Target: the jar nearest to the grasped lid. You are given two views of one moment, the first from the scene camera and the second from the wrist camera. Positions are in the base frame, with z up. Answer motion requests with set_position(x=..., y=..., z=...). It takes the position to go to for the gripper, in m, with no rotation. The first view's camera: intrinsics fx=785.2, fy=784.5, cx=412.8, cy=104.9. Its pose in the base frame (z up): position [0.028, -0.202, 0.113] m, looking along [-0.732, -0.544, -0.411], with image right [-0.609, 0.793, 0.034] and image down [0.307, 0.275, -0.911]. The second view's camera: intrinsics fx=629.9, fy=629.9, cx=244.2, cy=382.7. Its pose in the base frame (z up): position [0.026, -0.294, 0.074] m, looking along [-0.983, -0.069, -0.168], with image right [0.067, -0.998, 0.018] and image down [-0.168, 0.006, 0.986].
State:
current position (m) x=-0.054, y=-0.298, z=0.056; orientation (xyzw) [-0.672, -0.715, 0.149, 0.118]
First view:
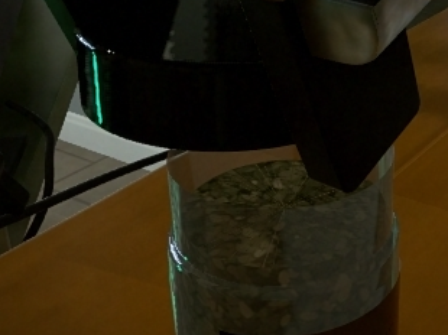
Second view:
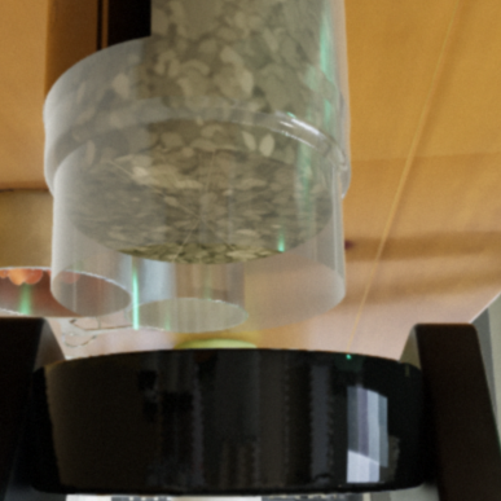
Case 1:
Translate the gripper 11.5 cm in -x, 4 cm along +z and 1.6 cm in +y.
set_position(x=-0.169, y=-0.282, z=0.096)
